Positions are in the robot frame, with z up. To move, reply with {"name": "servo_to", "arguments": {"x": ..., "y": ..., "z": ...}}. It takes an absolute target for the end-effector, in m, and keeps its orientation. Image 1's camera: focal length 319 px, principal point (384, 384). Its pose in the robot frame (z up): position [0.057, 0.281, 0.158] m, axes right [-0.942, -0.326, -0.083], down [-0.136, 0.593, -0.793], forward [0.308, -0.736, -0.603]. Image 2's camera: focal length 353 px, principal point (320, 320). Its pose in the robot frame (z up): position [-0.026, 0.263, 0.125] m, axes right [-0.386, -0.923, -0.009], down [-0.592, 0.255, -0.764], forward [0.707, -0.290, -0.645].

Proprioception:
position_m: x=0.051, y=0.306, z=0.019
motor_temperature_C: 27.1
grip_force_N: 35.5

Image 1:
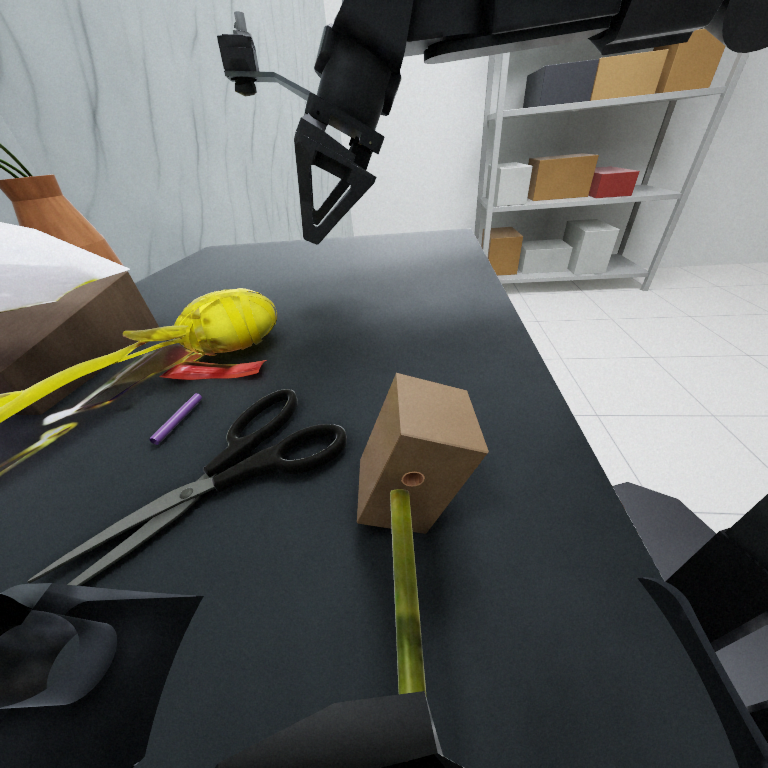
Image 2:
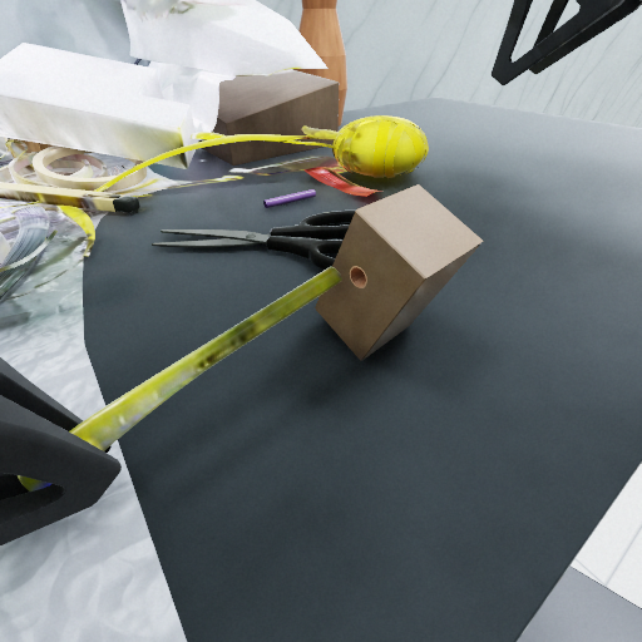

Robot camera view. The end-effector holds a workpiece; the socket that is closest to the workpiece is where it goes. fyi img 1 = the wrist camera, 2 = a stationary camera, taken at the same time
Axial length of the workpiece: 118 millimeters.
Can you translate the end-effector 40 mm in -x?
{"name": "servo_to", "arguments": {"x": 0.011, "y": 0.306, "z": 0.019}}

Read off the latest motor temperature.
27.1 C

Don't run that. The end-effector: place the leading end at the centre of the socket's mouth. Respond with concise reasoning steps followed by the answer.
Now at x=0.051, y=0.306, z=0.019
Move by x=-0.003, y=-0.008, z=-0.002
x: 0.051 - 0.003 = 0.048
y: 0.306 - 0.008 = 0.298
z: 0.019 - 0.002 = 0.017
Final answer: {"name": "servo_to", "arguments": {"x": 0.048, "y": 0.298, "z": 0.017}}
